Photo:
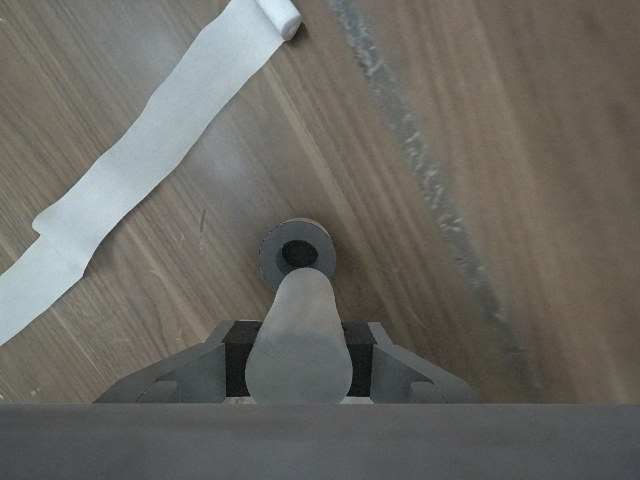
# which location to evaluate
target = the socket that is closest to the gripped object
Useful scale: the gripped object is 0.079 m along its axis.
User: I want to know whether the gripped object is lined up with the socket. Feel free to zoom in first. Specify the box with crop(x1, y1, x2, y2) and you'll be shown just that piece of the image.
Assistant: crop(180, 220, 410, 450)
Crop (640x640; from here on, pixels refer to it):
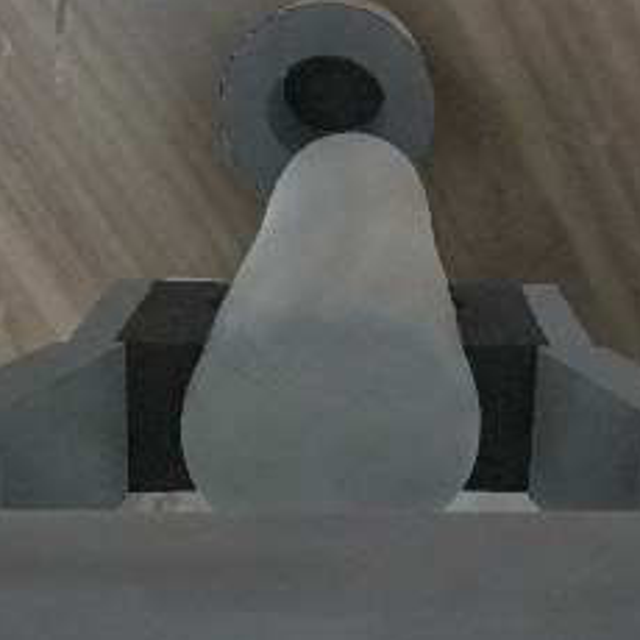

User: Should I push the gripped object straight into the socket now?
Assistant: Not yet. Swing the gripped object's back end 3° further from the camera, pivoting on its leading end. Shift the gripped object 9.7 mm to the left and 9.5 mm nearer to the camera. Then guide it straight in.

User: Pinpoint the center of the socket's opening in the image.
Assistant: [327, 110]

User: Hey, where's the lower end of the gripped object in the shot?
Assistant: [350, 194]

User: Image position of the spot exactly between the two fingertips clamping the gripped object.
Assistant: [339, 326]

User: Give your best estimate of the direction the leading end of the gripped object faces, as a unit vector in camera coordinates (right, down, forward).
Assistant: [-0.03, -0.10, 0.99]

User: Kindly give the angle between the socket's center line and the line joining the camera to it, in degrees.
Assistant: 14

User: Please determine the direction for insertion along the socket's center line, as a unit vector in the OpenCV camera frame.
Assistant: [-0.02, -0.14, 0.99]

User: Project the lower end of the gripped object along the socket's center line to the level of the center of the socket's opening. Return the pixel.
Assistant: [355, 151]

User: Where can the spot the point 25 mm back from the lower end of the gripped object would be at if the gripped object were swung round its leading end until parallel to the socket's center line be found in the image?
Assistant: [345, 242]
